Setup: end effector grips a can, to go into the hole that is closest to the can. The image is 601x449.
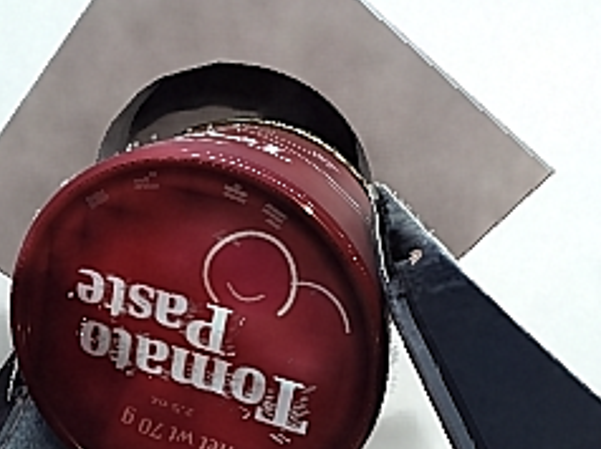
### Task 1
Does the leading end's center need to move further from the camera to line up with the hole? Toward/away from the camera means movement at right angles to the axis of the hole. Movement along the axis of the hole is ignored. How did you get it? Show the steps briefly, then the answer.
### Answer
Leading end at (247, 259), hole at (232, 205)
Gap along the axis ≈ 7.3 mm
Pushed straight in, it lands at (249, 245)
Its miss has a component of 35.2 px further from the camera
Scale that way ≈ 4.64 px/mm
Offset = 35.2 / 4.64 = 7.6 mm
Answer: no

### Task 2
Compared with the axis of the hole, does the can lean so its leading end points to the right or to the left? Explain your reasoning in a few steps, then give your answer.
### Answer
Leading end at (247, 259)
30 mm back along its center line: (199, 321)
If it were straight, that would be at (234, 343)
The difference has a component of 38.2 px to the left
At about 7.03 px/mm, that's 38.2 / 7.03 = 5.4 mm
Its rear end leans asin(5.4 / 30) = 10° that way, so its leading end points to the right
Answer: right

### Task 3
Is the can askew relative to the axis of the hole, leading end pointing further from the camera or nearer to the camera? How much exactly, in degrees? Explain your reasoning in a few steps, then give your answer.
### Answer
Leading end at (247, 259)
30 mm back along its center line: (199, 321)
If it were straight, that would be at (234, 343)
The difference has a component of 11.7 px nearer to the camera
At about 6.17 px/mm, that's 11.7 / 6.17 = 1.9 mm
Its rear end leans asin(1.9 / 30) = 4° that way, so its leading end points further from the camera
Answer: 4 degrees further
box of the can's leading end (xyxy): [117, 116, 394, 388]
